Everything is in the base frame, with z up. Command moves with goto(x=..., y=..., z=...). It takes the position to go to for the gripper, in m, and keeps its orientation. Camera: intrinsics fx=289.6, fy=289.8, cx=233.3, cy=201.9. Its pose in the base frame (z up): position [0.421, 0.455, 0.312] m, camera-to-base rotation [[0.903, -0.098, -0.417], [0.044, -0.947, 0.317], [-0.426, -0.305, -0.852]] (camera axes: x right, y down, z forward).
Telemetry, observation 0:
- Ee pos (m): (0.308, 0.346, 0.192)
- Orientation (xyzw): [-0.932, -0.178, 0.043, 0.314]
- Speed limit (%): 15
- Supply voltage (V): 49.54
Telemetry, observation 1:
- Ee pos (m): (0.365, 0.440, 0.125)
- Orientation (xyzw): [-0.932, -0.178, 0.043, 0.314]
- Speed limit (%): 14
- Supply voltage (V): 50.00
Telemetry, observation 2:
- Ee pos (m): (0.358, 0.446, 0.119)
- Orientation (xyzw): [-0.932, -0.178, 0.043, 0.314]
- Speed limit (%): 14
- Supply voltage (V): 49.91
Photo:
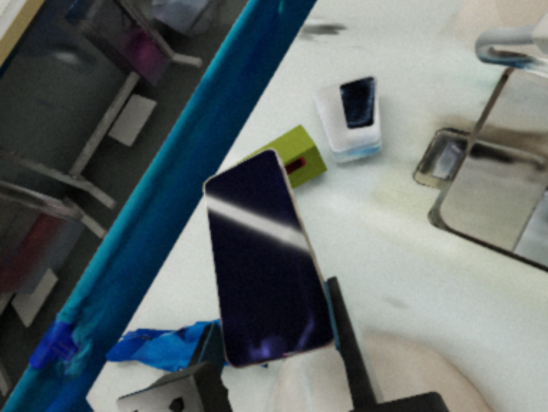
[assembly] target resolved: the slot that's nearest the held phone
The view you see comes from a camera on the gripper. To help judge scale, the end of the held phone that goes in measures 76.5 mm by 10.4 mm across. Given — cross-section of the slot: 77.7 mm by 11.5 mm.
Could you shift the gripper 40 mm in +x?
goto(x=0.398, y=0.446, z=0.119)
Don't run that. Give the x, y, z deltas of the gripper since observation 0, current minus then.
(0.050, 0.100, -0.073)
